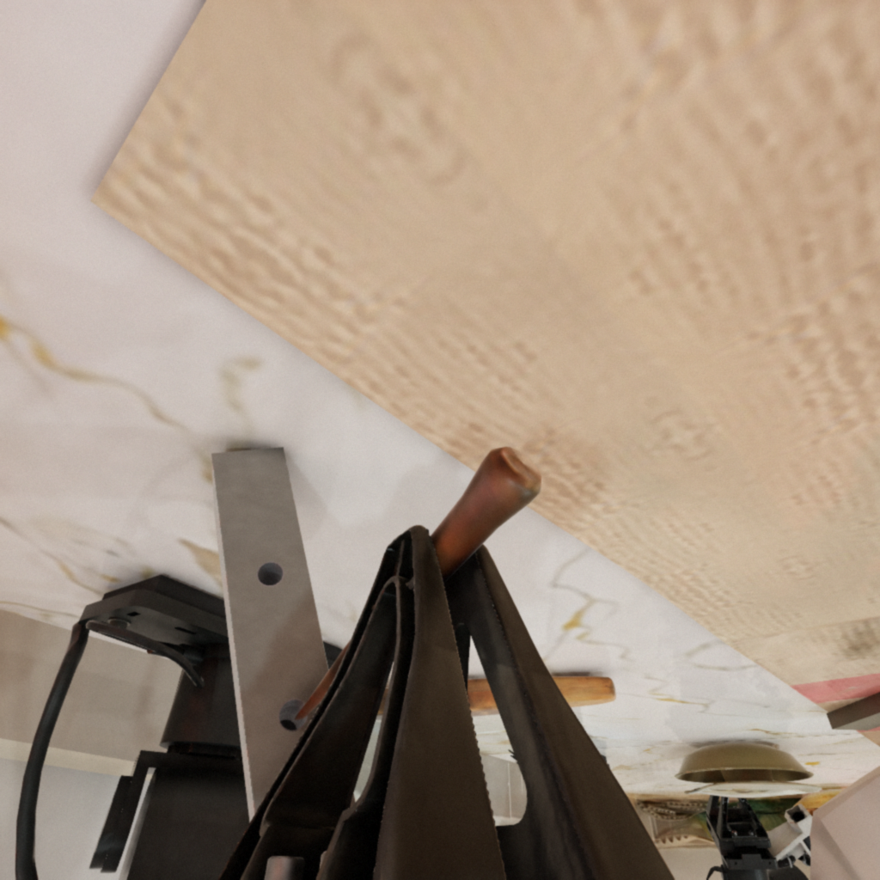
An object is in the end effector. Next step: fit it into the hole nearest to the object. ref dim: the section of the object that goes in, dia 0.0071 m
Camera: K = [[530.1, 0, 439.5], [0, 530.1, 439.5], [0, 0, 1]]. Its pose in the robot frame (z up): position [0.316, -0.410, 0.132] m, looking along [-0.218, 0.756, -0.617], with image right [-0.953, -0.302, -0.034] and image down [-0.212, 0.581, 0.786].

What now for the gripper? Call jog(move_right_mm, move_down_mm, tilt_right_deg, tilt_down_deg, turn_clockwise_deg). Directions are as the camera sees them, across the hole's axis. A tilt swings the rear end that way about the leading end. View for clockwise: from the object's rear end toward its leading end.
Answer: jog(-1.6, -1.6, -17, 19, 0)

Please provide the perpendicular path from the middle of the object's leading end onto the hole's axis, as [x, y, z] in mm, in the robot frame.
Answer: [1.6, 0.0, -1.5]

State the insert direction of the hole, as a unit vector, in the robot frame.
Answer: [0.00, 1.00, 0.00]

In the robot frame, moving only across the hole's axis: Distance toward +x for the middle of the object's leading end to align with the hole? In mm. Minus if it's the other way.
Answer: 2

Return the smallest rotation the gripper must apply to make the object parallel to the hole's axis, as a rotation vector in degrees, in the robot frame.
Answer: [-20, 0, 17]

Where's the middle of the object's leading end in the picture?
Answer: (298, 718)

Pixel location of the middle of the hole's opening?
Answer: (293, 714)

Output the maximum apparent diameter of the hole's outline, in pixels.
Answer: 31 px

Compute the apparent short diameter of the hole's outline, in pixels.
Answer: 27 px

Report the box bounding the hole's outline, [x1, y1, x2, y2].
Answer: [279, 699, 307, 730]

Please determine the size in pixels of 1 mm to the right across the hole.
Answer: 3.3

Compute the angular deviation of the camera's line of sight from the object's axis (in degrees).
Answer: 36°

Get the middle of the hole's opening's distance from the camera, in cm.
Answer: 19.2 cm

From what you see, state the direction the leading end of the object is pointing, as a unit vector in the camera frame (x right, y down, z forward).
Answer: [-0.56, 0.72, 0.41]

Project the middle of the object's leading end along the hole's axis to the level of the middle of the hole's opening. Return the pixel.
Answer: (297, 720)

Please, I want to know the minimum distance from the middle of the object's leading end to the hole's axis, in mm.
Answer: 2 mm
